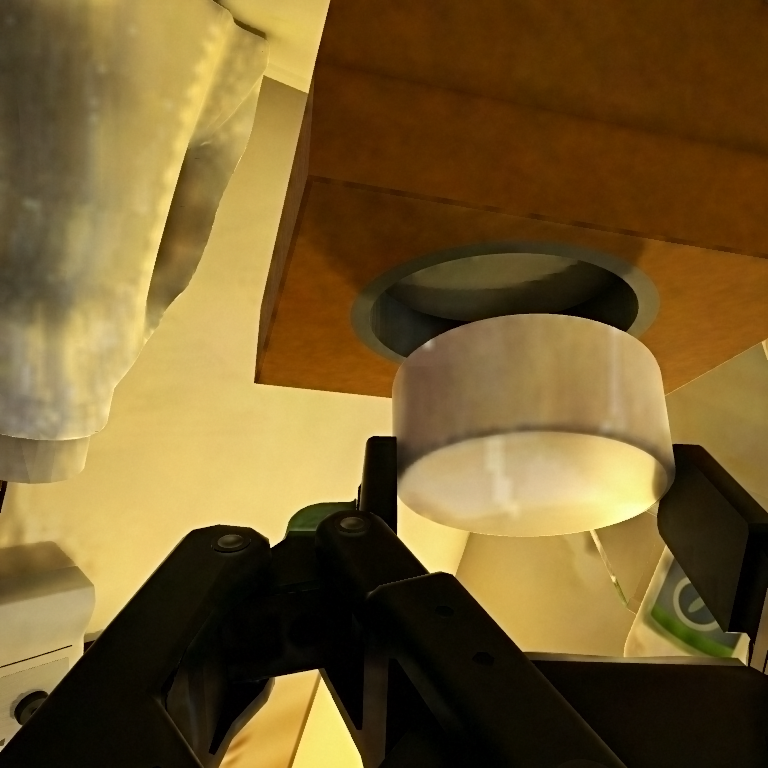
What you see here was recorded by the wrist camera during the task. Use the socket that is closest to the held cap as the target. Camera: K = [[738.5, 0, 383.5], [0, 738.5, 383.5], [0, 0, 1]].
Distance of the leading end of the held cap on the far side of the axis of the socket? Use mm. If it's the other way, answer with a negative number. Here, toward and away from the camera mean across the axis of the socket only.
-1.2
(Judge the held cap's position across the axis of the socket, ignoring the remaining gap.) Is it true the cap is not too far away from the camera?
Yes
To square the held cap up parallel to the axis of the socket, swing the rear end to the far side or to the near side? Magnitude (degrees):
far side, 10°
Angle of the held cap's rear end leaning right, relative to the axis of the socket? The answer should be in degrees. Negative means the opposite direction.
1
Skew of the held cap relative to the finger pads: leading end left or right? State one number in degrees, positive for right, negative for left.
0
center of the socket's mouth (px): (500, 322)
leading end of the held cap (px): (522, 387)
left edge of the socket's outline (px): (371, 330)
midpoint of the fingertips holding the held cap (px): (525, 471)
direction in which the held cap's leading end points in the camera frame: [0.03, -0.86, 0.51]
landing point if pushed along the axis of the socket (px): (518, 319)
